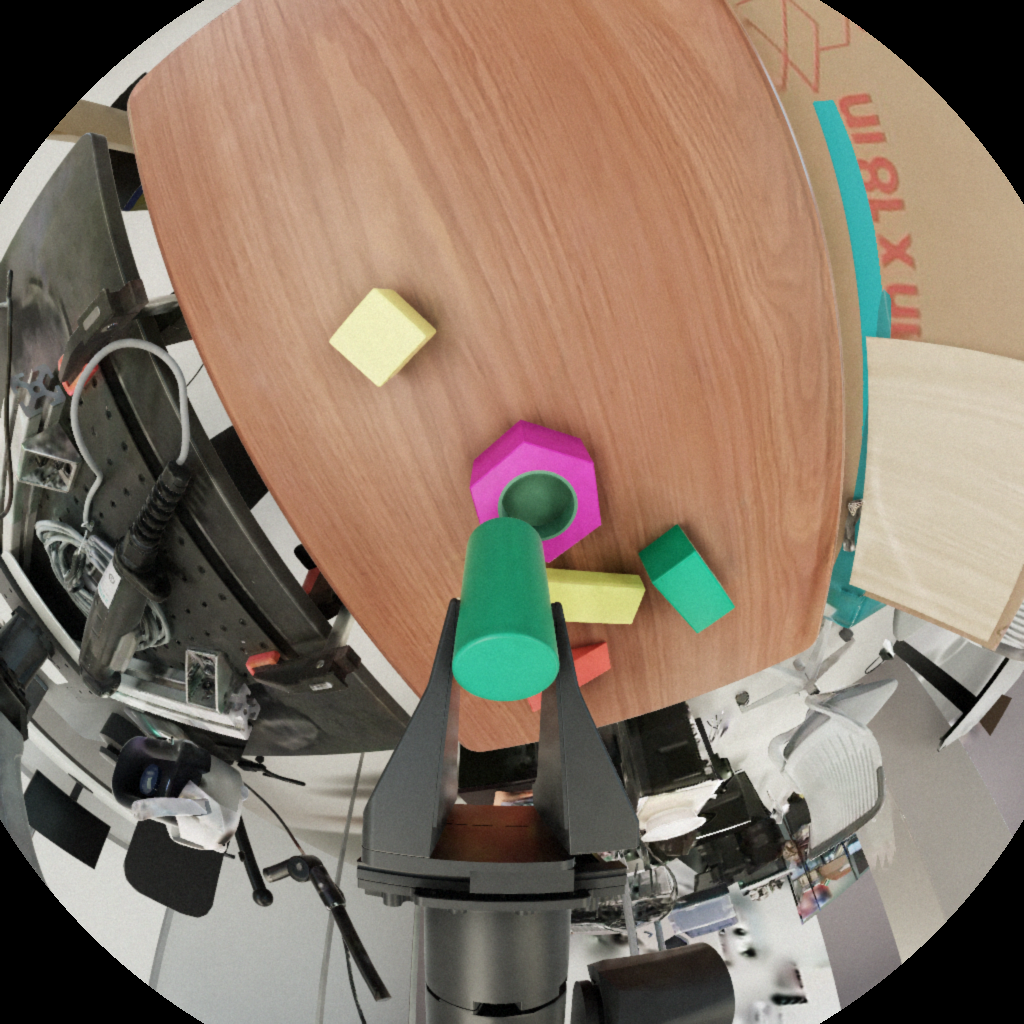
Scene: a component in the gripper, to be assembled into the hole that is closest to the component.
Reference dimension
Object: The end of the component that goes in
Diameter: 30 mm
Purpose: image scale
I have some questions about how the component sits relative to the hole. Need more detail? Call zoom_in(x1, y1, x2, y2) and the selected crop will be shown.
zoom_in(360, 430, 660, 730)
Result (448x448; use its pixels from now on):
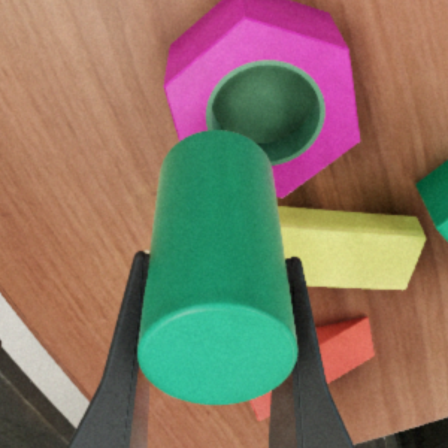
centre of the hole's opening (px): (265,115)
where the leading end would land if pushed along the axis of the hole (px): (215,133)
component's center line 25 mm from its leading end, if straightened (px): (217,239)
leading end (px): (216,178)
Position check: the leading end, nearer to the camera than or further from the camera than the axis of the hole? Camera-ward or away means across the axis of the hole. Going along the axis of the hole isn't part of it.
further
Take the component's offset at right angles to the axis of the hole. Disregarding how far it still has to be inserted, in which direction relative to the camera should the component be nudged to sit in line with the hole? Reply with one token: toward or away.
toward
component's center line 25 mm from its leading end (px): (217,238)
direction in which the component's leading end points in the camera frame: [-0.02, -0.47, 0.88]
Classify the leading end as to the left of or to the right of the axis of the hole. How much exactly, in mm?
15 mm left
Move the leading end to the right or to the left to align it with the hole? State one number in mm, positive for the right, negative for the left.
15
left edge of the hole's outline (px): (210,120)
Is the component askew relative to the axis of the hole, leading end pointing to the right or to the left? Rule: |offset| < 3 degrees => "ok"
ok
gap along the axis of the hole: 24 mm
